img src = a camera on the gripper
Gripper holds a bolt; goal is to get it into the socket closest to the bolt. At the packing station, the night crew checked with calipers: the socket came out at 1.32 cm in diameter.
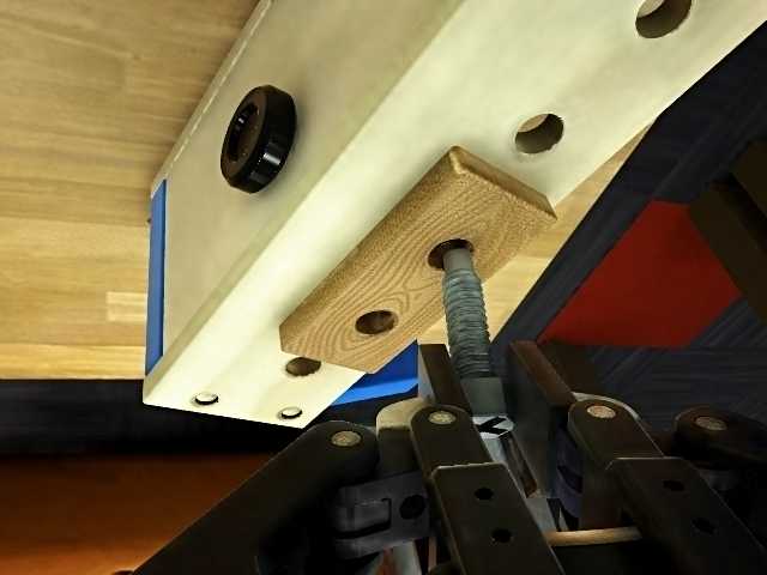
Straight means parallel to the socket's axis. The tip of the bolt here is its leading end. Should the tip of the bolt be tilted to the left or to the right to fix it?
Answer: The tip should be tilted to the left.

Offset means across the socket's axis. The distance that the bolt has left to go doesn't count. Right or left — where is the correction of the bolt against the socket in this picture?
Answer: Left

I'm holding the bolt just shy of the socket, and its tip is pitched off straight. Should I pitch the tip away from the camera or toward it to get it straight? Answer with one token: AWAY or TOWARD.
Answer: AWAY

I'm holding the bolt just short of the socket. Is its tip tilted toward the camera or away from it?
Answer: Toward the camera.

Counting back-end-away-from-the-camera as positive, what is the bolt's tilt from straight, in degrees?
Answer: 4 degrees
